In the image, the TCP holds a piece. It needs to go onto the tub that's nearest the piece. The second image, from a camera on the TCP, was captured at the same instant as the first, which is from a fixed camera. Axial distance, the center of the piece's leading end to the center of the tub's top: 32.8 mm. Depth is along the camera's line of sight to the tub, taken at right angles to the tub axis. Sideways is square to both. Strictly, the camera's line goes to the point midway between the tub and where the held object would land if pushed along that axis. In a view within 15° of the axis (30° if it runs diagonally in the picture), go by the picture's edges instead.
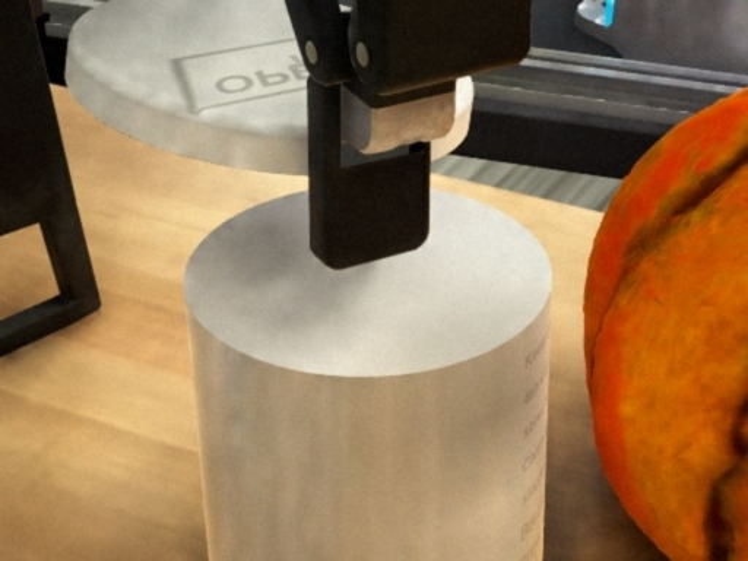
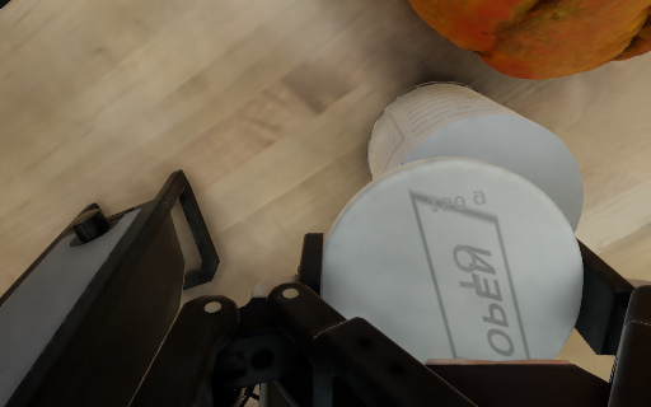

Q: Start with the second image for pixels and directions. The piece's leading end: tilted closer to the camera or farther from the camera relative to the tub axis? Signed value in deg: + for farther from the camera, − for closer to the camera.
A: +10
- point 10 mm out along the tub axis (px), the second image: (490, 223)
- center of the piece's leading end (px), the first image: (268, 94)

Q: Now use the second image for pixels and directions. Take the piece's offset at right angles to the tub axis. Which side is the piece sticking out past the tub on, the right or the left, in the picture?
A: left

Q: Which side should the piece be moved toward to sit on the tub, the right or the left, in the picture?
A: right
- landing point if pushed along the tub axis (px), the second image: (425, 235)
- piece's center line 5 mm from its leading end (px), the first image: (272, 70)
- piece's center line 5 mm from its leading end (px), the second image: (447, 286)
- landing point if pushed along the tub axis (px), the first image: (277, 239)
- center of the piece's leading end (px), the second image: (443, 281)
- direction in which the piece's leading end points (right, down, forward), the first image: [-0.15, 0.89, 0.43]
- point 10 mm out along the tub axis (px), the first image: (366, 228)

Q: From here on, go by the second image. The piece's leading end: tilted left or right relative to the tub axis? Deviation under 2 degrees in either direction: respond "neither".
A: left

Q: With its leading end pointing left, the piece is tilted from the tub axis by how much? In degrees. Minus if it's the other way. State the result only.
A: +5
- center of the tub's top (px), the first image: (367, 271)
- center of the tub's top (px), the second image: (482, 212)

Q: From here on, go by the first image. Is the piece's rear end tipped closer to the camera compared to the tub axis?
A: no

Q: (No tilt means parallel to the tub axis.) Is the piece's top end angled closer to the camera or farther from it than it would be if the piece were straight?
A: It's angled farther from the camera.
